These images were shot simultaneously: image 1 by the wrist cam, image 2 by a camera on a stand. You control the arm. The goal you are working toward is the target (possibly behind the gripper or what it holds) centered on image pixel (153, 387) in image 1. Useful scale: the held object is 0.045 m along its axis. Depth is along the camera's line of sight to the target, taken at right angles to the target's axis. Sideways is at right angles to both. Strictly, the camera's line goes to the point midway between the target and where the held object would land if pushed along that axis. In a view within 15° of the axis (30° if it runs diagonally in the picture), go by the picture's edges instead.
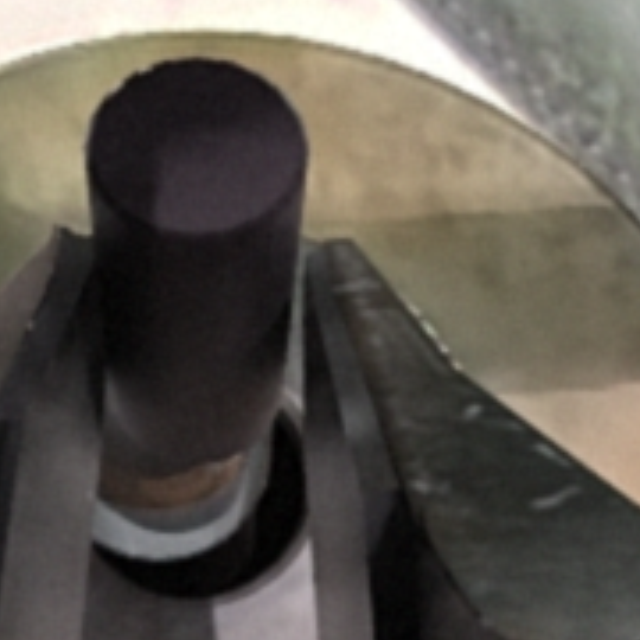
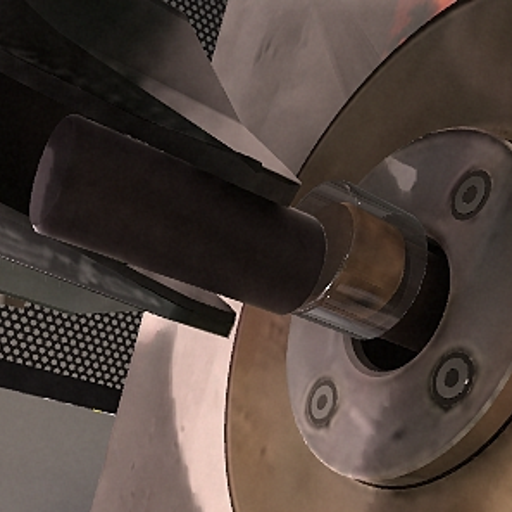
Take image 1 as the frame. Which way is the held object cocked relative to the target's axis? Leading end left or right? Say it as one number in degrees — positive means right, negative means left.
-1
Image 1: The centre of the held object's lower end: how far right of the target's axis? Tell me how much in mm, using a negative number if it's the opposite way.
+4.4
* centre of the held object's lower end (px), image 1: [196, 383]
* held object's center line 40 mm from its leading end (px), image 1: [196, 175]
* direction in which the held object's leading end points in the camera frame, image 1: [0.00, 0.61, 0.79]
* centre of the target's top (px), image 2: [309, 244]
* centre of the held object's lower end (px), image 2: [296, 267]
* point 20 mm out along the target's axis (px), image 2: [211, 201]
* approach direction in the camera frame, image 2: [0.81, 0.23, 0.54]
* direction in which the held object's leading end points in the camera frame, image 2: [0.82, 0.21, 0.53]
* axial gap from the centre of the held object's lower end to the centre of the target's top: 0.6 mm
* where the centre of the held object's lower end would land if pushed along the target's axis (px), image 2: [299, 268]
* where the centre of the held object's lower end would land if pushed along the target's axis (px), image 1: [196, 385]
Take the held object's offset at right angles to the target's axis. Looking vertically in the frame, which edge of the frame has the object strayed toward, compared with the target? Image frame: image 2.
The bottom edge
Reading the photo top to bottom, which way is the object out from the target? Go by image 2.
Toward the bottom
